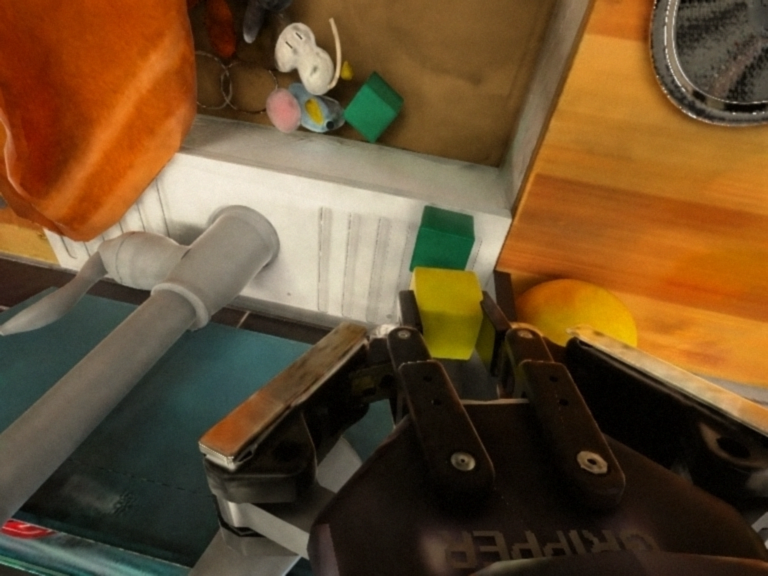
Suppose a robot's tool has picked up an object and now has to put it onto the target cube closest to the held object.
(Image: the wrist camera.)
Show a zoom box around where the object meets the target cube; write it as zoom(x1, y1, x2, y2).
zoom(360, 170, 570, 380)
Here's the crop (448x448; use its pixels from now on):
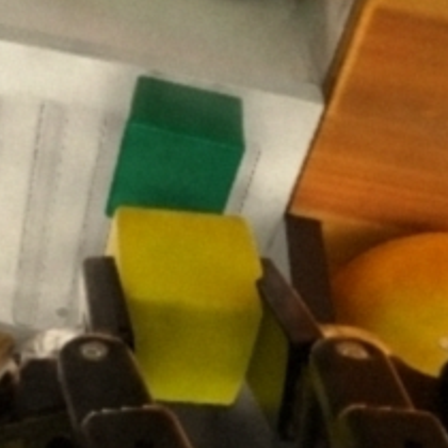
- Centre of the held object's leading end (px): (167, 259)
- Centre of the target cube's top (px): (172, 186)
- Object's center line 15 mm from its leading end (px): (175, 306)
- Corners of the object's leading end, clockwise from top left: (116, 201), (248, 214), (213, 310), (94, 300)
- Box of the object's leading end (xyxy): [94, 201, 248, 310]
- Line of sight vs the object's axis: 43°
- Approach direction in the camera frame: [0.18, -0.59, 0.79]
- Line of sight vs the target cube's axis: 32°
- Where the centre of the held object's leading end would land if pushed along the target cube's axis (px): (173, 198)
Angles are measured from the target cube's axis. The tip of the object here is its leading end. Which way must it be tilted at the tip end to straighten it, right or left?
right
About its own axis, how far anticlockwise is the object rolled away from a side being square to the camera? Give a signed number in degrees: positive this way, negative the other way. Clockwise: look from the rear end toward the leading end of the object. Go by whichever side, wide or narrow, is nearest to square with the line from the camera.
-20
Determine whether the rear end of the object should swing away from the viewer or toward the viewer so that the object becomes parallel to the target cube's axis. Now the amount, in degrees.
5° toward
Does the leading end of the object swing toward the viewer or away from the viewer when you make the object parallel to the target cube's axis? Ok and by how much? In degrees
5° away
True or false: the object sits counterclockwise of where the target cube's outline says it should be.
True.
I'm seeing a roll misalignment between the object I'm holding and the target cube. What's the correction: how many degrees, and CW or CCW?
2° CW
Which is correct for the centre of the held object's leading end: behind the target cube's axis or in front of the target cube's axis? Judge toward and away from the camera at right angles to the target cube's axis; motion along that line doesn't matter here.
Behind
